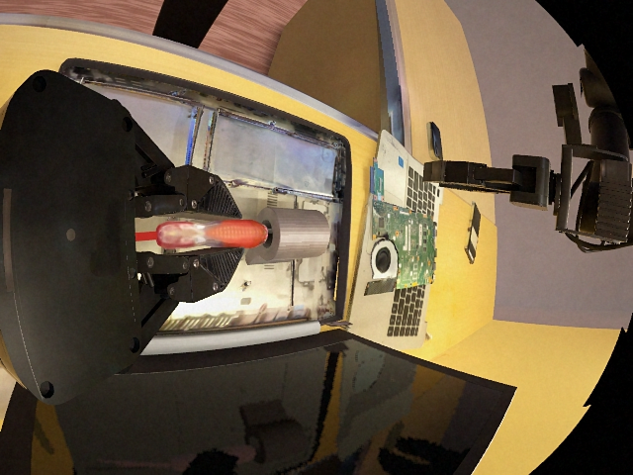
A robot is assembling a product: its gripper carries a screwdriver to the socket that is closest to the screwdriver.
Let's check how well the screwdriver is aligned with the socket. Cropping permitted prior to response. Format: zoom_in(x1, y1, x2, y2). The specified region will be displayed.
zoom_in(150, 140, 320, 310)
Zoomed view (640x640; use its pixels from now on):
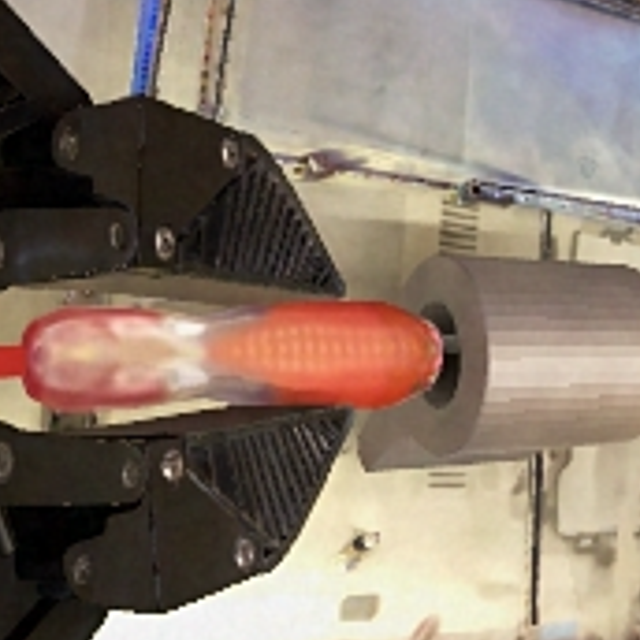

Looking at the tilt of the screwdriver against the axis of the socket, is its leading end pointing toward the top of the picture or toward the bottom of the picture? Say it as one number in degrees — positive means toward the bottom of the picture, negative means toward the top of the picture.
-1
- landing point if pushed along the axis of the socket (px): (452,352)
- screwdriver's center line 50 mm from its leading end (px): (215,357)
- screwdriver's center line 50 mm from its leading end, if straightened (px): (215,354)
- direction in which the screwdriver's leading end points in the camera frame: [0.77, -0.03, 0.64]
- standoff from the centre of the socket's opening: 5.5 mm

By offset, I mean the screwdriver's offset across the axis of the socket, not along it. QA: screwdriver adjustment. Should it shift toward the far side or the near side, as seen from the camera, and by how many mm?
Far side, 8.0 mm

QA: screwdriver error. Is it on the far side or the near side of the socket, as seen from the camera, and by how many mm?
Near side, 8.0 mm
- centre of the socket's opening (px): (435,355)

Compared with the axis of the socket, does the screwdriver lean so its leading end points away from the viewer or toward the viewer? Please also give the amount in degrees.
0°
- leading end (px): (431,352)
